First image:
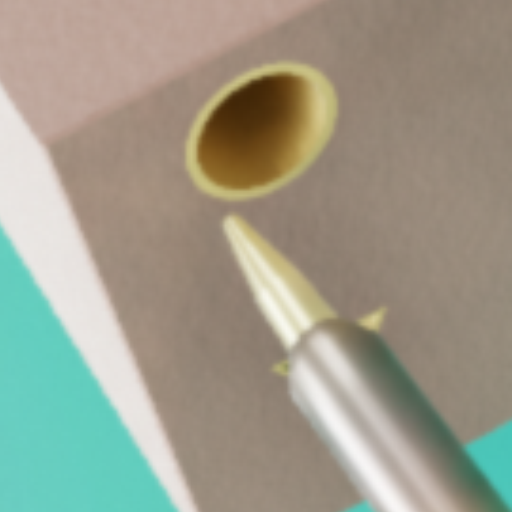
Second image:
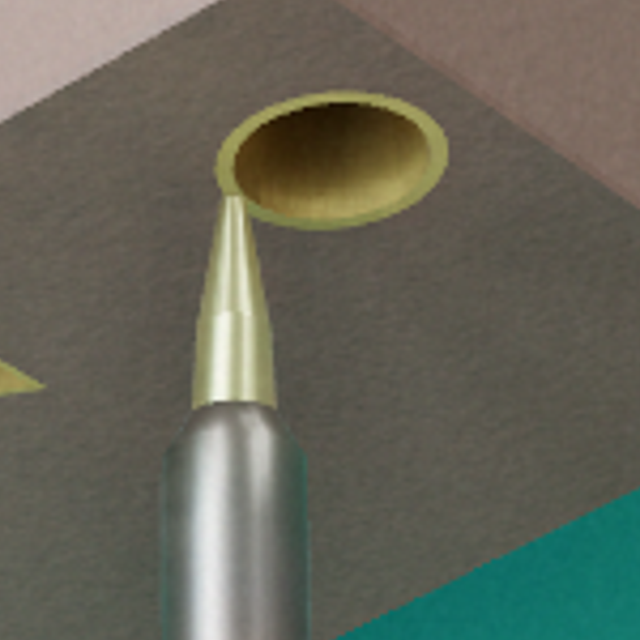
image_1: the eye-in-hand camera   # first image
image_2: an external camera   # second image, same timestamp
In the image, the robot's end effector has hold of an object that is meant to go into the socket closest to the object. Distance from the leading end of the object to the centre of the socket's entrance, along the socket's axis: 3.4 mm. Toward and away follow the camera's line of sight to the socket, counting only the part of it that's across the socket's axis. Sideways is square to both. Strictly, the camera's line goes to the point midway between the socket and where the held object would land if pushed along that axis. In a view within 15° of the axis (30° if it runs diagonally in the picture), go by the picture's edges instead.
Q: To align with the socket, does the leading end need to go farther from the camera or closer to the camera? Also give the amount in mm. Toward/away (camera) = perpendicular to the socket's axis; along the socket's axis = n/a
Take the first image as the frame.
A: 1.7 mm closer

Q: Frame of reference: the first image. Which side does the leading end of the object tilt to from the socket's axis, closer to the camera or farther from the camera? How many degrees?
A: 7.6° closer

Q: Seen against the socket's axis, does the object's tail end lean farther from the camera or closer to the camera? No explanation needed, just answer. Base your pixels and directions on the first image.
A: farther
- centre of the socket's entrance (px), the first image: (261, 132)
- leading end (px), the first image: (227, 217)
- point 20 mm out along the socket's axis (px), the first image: (384, 296)
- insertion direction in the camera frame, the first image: [-0.42, -0.63, 0.65]
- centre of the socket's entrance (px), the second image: (332, 161)
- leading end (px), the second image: (233, 194)
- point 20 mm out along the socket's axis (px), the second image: (365, 467)
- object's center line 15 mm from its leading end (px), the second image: (234, 442)
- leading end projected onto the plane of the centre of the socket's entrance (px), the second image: (228, 143)
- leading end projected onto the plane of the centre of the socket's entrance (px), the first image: (208, 190)

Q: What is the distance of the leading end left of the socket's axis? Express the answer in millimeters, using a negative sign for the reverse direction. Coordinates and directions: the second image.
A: 5.5

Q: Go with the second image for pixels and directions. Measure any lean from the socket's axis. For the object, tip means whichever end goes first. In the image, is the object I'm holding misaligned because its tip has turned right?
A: Yes

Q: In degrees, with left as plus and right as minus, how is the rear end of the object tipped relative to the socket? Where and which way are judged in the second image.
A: +4.7°
